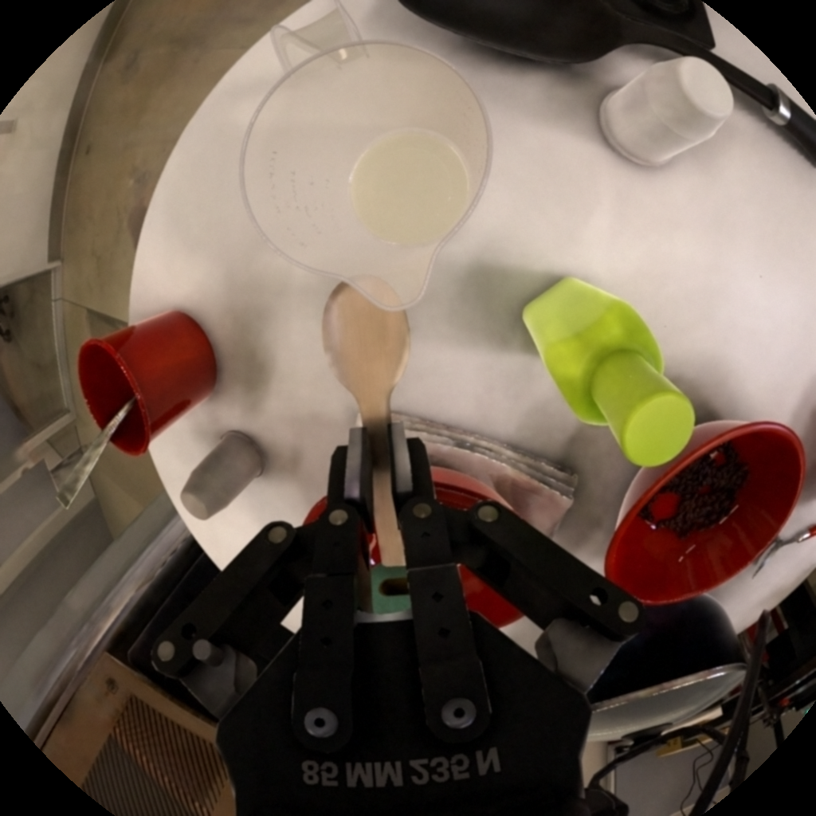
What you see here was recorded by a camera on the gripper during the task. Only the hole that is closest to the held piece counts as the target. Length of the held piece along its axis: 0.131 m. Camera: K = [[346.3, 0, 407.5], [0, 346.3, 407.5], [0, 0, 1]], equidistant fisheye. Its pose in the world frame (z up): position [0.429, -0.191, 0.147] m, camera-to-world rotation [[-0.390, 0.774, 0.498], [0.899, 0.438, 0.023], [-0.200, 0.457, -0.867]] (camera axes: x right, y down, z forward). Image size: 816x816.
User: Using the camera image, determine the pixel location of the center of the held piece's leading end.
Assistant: [395, 564]

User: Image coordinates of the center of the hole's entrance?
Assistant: [398, 586]

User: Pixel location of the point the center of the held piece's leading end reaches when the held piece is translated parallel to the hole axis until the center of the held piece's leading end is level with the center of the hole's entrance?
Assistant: [403, 588]

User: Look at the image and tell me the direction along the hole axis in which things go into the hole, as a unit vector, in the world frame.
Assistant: [0.84, 0.54, 0.00]

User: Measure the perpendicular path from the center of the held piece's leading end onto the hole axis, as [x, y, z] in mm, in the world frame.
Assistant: [1.6, -2.5, -0.7]

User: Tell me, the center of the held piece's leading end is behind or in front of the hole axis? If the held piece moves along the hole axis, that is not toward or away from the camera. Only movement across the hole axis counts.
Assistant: In front

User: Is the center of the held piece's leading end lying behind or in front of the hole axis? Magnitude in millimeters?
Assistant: 2.0 mm in front

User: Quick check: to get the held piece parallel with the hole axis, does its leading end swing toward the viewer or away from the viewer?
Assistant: Away

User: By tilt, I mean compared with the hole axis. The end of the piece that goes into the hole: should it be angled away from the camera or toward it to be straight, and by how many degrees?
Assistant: Away from the camera, 8°

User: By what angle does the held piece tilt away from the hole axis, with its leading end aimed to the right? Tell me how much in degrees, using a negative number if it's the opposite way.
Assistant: -6

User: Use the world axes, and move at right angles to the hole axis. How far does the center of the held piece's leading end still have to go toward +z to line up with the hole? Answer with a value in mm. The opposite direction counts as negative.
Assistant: -0.7
